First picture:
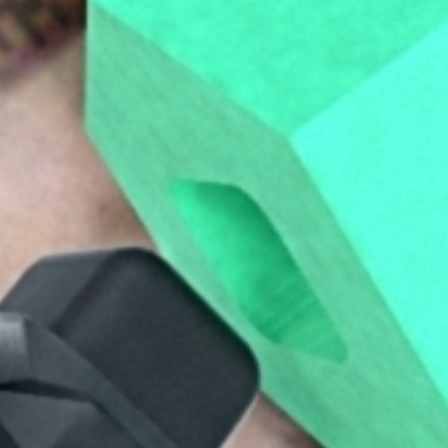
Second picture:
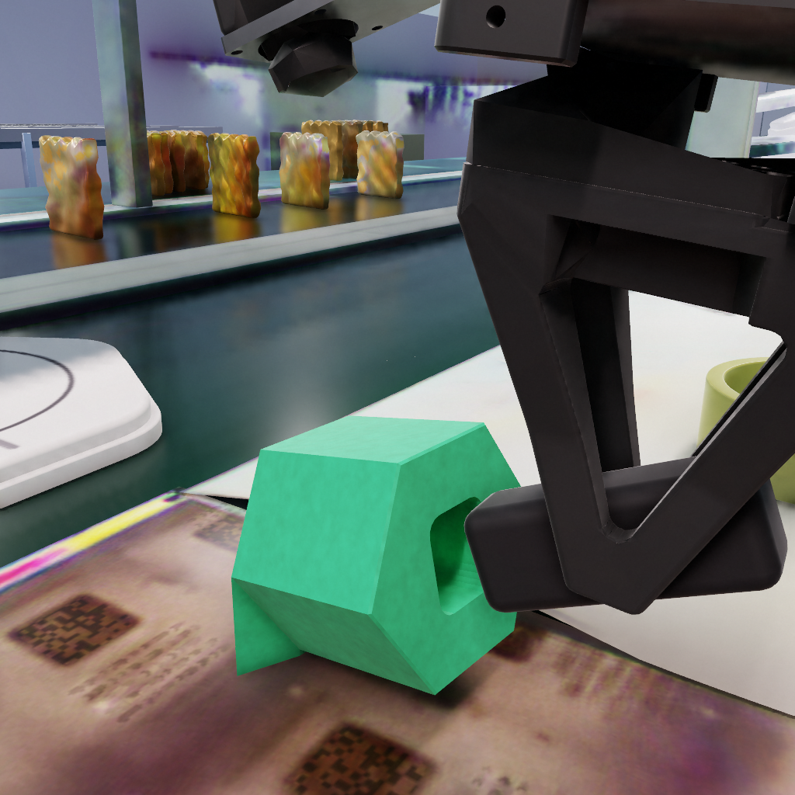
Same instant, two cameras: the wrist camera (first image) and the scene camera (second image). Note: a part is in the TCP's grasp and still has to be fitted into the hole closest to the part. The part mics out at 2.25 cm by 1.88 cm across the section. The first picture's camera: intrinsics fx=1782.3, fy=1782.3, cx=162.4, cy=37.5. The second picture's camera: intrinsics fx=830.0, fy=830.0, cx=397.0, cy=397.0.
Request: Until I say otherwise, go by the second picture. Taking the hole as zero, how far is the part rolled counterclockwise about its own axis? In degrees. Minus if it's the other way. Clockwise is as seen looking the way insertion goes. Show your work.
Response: Across its leading end, its midline runs from (472, 506) to (501, 596)
Matched to the hole, that would run from (472, 506) to (501, 596)
So it's rolled about 0°
Answer: 0
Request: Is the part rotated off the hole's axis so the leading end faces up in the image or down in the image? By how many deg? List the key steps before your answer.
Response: Leading end at (487, 552)
50 mm back along its center line: (730, 519)
If it were straight, that would be at (723, 594)
The difference has a component of 76.1 px up in the image
At about 5.71 px/mm, that's 76.1 / 5.71 = 13.3 mm
Its rear end leans asin(13.3 / 50) = 15° that way, so its leading end points down in the image
Answer: down, 15 degrees
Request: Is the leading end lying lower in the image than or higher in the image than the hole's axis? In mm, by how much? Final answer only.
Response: higher, 1.6 mm
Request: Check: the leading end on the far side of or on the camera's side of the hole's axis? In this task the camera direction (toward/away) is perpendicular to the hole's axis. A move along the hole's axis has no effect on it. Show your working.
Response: The second picture: leading end at (487, 552), hole at (462, 555)
The first picture: leading end at (161, 301), hole at (253, 267)
Let g be the gap along the axis, d the offset away from the second picture's camera, and s the offset downward in the second picture
s ≈ -1.6 mm
In the second picture it looks 5.1 mm out along the axis: 0.8 g + 0.6 d = 5.1
In the first picture it looks -2.5 mm across the axis (down is positive): 0.69 d - 0.72 s = -2.5
Solving: g = 10.3 mm, d = -5.3 mm
Answer: camera's side
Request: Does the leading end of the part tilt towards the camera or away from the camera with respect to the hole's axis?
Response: towards
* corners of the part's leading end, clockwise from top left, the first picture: (48, 243), (153, 231), (283, 365), (167, 363)
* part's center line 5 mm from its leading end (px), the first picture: (128, 344)
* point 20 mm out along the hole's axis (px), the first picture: (84, 395)
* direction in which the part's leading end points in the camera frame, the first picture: [0.58, -0.69, 0.44]
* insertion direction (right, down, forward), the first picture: [0.78, -0.54, 0.31]
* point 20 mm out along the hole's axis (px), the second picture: (538, 569)
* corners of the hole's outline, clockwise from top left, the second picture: (427, 522), (480, 491), (493, 584), (442, 621)
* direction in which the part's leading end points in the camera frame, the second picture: [-0.82, 0.21, 0.53]
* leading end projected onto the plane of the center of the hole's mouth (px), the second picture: (449, 545)
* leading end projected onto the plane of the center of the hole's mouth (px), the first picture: (249, 236)
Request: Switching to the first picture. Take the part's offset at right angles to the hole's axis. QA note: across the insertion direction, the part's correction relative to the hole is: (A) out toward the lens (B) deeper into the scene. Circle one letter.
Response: B
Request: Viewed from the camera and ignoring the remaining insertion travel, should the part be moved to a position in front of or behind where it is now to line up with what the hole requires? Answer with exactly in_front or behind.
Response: behind
